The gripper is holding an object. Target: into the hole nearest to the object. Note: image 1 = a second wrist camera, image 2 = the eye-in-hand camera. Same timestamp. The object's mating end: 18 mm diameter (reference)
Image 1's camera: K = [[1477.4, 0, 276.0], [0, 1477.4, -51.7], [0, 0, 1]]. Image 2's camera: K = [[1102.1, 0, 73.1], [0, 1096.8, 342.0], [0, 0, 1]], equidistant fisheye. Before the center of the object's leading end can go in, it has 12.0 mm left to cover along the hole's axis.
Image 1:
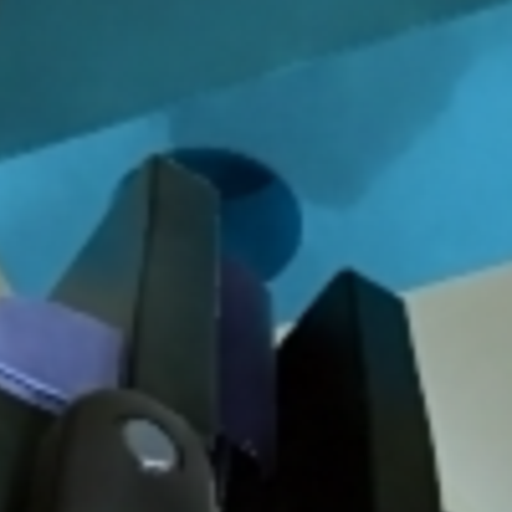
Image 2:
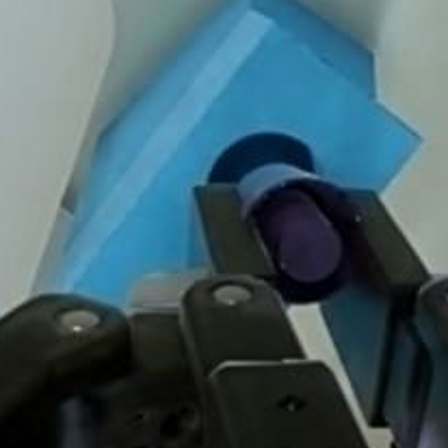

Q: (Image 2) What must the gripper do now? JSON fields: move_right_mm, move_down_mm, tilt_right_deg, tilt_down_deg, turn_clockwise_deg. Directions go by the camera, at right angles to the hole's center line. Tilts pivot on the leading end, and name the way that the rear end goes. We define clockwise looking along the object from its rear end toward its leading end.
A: {"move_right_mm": 0.1, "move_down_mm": -0.1, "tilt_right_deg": -3, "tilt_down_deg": 2, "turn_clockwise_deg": 0}
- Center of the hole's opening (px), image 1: (203, 225)
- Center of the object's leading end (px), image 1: (199, 304)
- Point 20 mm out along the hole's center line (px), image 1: (193, 363)
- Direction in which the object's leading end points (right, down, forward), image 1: [0.07, -0.51, 0.86]
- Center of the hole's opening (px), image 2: (268, 193)
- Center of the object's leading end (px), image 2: (275, 210)
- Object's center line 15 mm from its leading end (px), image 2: (293, 230)
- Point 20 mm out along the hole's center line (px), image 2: (283, 221)
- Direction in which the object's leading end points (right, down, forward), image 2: [0.01, -0.32, 0.95]
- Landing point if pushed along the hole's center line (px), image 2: (267, 194)
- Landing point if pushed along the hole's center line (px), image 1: (205, 225)

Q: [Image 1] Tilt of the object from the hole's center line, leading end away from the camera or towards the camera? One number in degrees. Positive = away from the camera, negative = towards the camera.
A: 0
